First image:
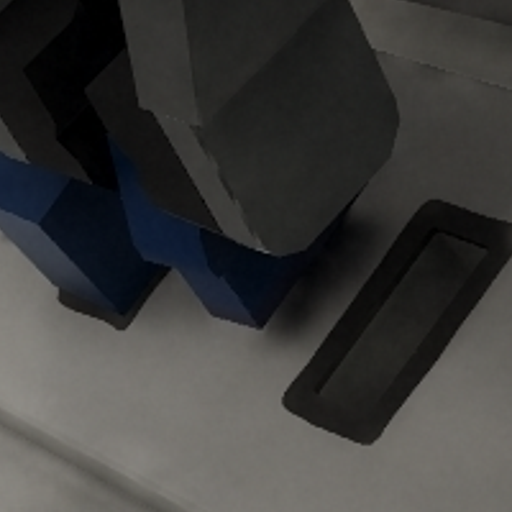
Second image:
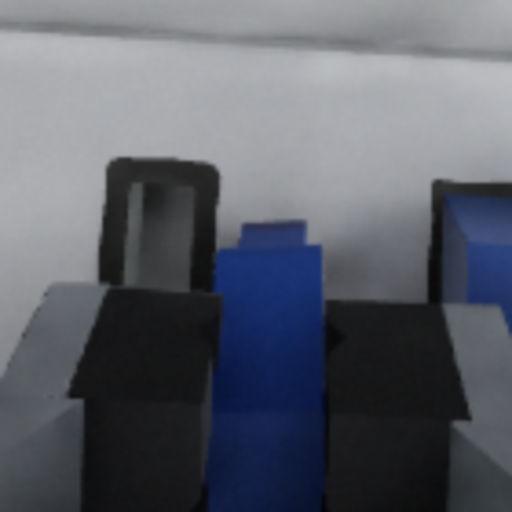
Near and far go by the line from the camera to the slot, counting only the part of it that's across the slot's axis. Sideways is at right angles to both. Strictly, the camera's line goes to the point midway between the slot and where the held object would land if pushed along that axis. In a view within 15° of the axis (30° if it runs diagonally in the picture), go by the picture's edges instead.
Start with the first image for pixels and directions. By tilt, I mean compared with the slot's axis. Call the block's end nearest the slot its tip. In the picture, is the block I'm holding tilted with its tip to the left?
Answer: Yes

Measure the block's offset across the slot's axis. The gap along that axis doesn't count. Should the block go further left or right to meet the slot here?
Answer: right

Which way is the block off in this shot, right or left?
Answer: It's off to the left.

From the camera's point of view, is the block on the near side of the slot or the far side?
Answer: The far side.

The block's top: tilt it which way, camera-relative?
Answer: Toward the camera.

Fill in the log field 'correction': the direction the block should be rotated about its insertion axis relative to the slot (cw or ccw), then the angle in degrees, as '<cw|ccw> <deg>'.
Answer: cw 5.9

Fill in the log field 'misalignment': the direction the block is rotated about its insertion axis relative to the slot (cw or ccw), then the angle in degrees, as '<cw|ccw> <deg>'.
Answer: ccw 5.9
